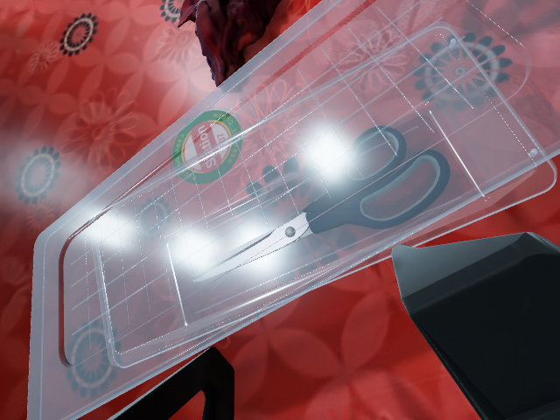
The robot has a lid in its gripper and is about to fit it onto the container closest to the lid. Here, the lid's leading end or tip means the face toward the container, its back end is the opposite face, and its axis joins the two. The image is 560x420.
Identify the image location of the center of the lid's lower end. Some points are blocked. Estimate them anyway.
(231,192)
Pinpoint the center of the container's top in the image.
(269,201)
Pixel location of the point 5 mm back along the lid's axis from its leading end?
(224,188)
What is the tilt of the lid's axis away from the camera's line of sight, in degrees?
45
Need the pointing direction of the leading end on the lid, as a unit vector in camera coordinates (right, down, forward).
[0.50, 0.32, 0.81]
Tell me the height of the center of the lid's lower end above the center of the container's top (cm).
5.47
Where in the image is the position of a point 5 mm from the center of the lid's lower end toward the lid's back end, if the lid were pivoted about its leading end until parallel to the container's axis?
(225,189)
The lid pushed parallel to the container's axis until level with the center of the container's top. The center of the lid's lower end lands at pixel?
(273,219)
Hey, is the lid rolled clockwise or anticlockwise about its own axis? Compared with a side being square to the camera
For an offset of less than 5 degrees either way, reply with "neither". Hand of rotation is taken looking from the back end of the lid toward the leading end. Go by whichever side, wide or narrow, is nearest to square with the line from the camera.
clockwise
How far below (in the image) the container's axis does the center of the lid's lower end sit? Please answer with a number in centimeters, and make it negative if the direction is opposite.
1.13
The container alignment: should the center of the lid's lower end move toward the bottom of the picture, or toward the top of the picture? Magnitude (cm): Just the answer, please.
1.13 cm up
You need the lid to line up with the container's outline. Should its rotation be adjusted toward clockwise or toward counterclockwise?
It should be adjusted toward clockwise.
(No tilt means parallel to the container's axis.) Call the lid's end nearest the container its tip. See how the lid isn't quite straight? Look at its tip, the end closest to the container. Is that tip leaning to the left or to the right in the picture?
Right
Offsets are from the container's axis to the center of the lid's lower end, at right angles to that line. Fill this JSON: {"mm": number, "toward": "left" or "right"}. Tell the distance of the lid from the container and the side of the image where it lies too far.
{"mm": 3.1, "toward": "right"}
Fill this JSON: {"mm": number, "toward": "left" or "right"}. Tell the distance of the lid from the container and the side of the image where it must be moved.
{"mm": 3.1, "toward": "left"}
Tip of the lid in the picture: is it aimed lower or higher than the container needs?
lower
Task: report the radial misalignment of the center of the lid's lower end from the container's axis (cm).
1.17
